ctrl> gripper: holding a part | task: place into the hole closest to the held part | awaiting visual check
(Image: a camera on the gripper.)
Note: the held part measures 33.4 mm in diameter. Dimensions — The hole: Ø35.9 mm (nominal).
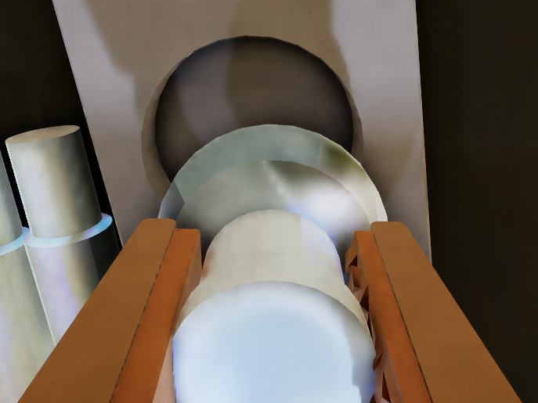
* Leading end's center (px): (272, 234)
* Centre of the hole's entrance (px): (252, 151)
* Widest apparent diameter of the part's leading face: 222 px
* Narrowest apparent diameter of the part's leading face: 204 px
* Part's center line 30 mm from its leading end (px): (271, 354)
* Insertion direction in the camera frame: [0.00, -0.34, 0.94]
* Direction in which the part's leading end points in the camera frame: [0.01, -0.32, 0.95]
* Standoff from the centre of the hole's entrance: 10.0 mm
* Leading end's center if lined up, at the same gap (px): (250, 169)

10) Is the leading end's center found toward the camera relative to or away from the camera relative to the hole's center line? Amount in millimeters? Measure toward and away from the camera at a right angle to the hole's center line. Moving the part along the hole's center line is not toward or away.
Away, 10.1 mm

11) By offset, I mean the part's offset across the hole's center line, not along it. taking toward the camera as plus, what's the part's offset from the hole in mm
-10.1 mm

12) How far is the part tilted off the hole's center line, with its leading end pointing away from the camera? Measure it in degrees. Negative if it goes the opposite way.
1

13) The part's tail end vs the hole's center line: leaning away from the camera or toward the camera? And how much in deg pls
Toward, 1°

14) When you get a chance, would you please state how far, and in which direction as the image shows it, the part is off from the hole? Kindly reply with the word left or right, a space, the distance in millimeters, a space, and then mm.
right 3.5 mm

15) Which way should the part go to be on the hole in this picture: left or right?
left
